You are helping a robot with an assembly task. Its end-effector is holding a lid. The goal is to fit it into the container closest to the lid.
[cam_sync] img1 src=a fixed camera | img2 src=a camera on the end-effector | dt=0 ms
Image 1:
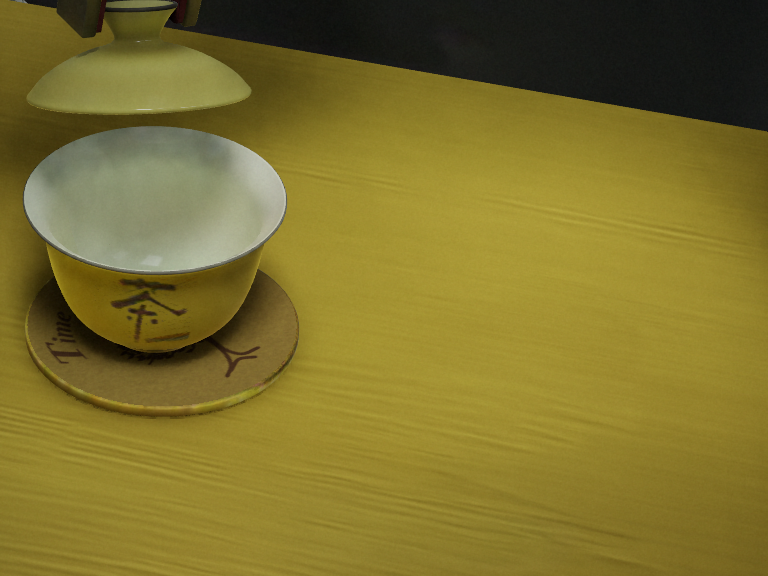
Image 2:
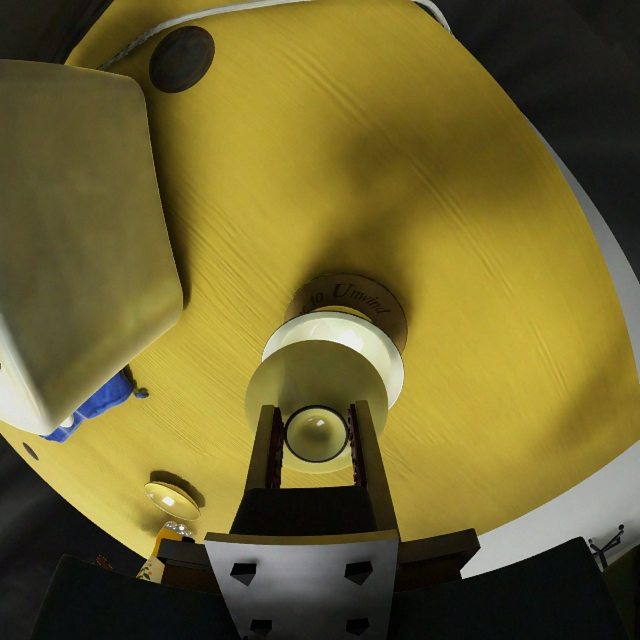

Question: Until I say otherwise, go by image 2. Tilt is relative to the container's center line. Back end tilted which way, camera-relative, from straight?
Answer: Toward the camera.

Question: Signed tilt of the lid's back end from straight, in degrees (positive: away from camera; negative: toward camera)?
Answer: -23°

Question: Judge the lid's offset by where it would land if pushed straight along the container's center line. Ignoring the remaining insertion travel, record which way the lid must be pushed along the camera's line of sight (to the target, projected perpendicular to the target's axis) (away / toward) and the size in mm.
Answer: Away, 4.7 mm

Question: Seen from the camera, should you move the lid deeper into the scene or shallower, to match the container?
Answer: Deeper

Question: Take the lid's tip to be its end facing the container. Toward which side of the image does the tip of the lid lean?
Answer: Left

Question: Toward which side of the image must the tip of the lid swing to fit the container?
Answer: Right

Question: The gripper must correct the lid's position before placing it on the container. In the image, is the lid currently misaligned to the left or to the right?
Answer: To the left
